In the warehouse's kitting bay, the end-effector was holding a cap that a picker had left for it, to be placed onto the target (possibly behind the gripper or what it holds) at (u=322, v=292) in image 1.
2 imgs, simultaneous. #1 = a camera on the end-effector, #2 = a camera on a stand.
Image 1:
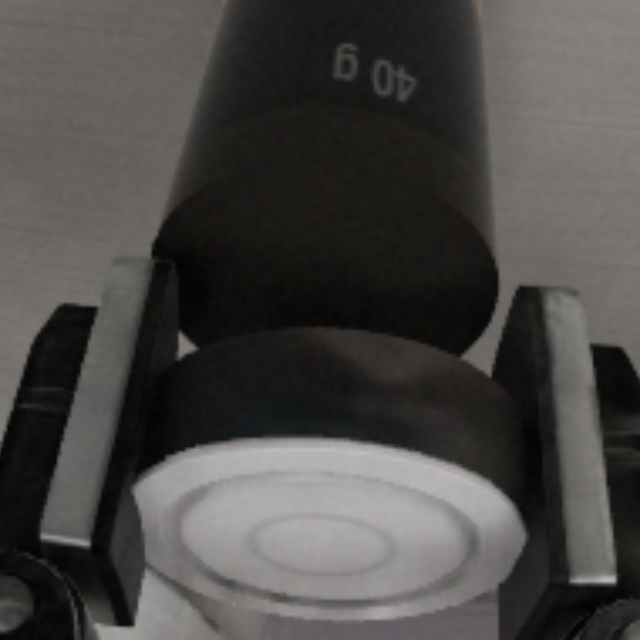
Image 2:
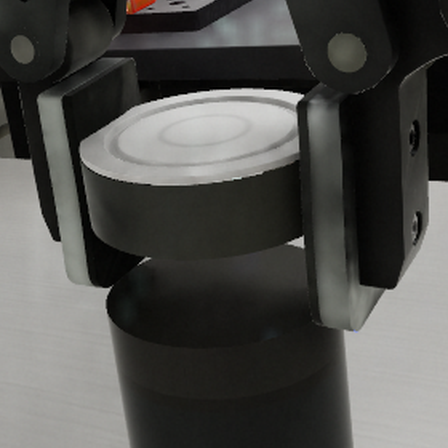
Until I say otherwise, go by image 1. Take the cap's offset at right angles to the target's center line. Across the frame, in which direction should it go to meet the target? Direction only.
left

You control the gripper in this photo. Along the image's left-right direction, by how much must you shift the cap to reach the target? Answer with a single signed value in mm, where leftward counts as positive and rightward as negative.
+2.8 mm

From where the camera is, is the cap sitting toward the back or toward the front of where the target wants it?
back

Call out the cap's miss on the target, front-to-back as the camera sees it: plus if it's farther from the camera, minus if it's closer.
+3.7 mm
